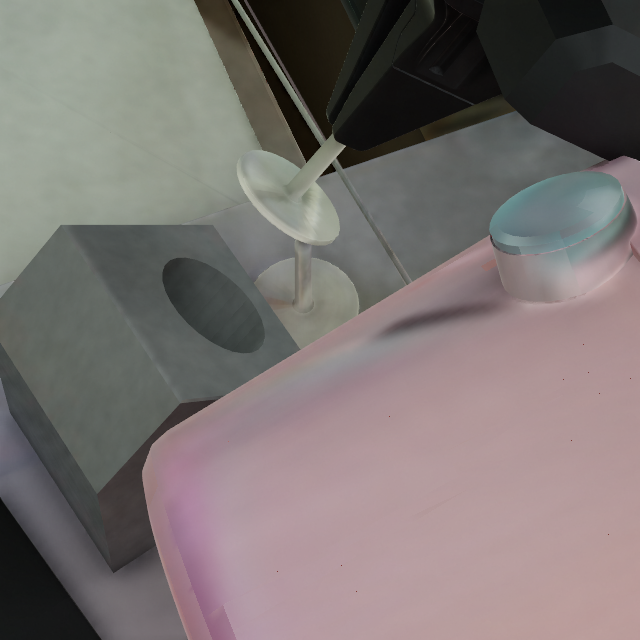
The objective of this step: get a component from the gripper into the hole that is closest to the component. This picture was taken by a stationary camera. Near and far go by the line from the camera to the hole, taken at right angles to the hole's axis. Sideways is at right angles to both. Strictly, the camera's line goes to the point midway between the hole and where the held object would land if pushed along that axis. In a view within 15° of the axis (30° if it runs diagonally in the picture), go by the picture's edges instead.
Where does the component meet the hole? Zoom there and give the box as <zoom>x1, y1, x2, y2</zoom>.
<zoom>80, 130, 450, 500</zoom>
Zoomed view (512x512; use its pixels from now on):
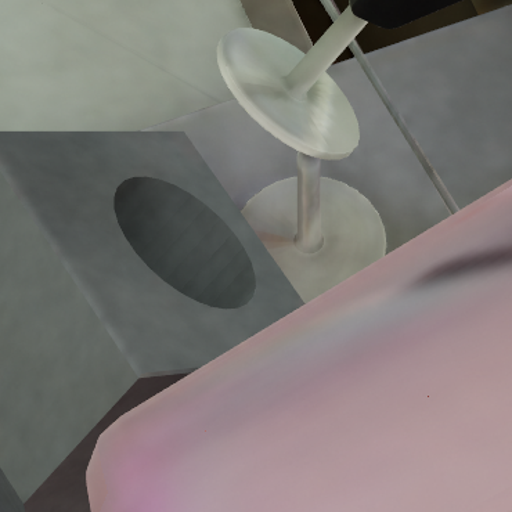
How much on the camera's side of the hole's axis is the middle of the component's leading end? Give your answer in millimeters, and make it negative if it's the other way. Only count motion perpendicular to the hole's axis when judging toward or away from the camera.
-12
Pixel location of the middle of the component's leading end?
(285, 97)
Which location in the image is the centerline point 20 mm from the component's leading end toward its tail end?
(345, 29)
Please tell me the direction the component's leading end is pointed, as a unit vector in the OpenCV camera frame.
[-0.60, 0.65, 0.46]
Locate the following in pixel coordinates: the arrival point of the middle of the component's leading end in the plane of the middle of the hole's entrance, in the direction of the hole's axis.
(187, 207)
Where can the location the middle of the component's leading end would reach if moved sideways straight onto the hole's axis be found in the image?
(285, 130)
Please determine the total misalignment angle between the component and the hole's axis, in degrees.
0 degrees
